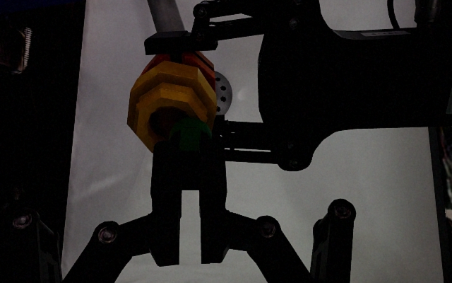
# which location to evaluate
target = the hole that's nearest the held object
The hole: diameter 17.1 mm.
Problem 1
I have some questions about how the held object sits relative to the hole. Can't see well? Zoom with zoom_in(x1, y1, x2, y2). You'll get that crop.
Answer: zoom_in(110, 70, 270, 230)
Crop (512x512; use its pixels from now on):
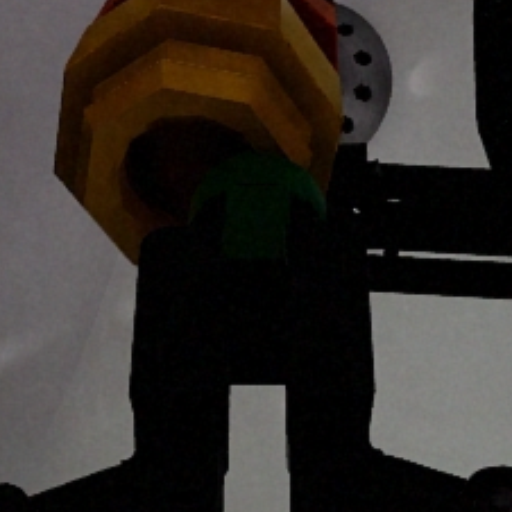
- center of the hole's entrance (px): [189, 187]
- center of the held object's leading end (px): [259, 205]
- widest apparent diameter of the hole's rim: 149 px
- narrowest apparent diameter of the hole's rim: 130 px
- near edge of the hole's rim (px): [197, 119]
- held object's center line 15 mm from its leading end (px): [257, 265]
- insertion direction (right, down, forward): [-0.06, -0.47, 0.88]
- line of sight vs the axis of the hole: 26 degrees
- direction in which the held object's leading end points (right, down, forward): [-0.08, -0.46, 0.88]

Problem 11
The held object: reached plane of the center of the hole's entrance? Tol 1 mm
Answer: yes
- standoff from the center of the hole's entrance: 0.3 mm
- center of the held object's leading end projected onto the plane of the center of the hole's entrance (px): [259, 204]

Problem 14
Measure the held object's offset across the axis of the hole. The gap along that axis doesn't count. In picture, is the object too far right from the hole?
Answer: Yes

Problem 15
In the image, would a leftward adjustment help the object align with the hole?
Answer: Yes

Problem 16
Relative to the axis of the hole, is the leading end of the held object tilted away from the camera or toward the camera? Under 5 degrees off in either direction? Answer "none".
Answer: none

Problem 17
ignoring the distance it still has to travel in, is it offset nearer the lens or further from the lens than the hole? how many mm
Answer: further from the lens, 1.0 mm

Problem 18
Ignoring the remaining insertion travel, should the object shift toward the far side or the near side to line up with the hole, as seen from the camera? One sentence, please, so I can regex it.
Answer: It should shift toward the near side.

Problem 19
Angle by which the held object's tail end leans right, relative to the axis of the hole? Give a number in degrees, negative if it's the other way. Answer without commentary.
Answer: +1
